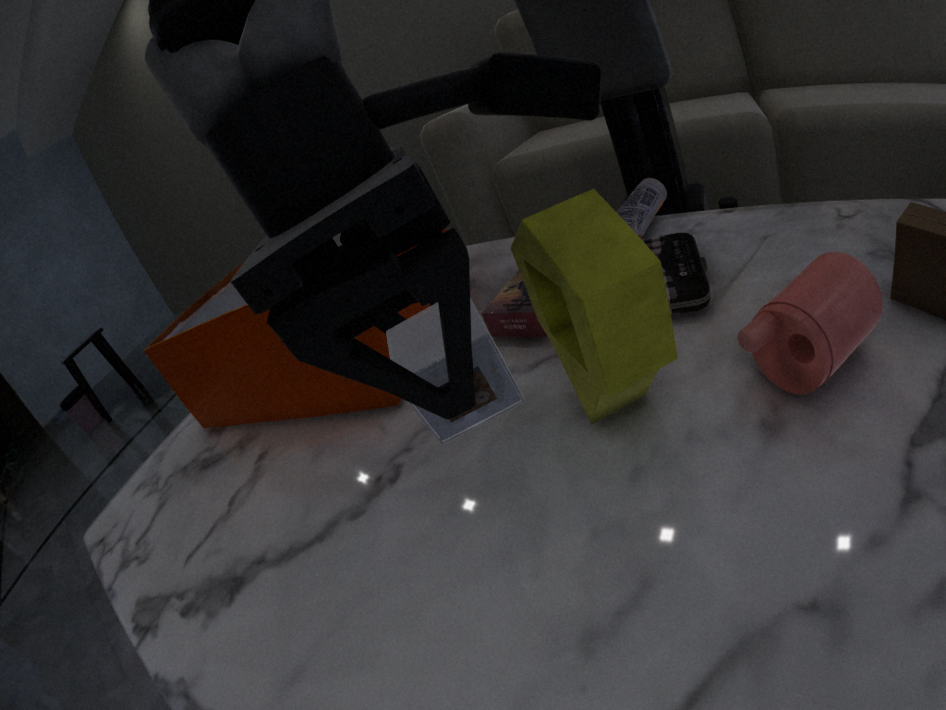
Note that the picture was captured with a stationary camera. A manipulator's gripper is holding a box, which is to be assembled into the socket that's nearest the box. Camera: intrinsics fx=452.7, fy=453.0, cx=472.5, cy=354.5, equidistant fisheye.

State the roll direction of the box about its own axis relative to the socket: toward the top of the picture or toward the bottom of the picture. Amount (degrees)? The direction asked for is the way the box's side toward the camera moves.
Down, 6°

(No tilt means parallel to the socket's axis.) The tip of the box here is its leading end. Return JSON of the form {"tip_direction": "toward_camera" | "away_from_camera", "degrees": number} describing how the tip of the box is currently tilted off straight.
{"tip_direction": "toward_camera", "degrees": 5}

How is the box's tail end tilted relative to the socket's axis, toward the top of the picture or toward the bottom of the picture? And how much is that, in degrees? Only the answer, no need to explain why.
Down, 2°

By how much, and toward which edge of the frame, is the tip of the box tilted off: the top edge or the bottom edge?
2° toward the top edge

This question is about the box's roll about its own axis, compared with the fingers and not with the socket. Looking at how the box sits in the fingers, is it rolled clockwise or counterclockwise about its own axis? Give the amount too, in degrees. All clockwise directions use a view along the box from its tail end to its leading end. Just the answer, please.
Clockwise, 4°
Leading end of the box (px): x=494, y=343
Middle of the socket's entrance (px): x=554, y=313
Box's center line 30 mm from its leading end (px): x=437, y=373
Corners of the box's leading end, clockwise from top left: x=464, y=286, x=499, y=350, x=526, y=402, x=488, y=333
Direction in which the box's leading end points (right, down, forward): [0.88, -0.47, -0.06]
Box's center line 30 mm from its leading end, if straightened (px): x=436, y=372
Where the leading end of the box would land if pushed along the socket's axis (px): x=555, y=313
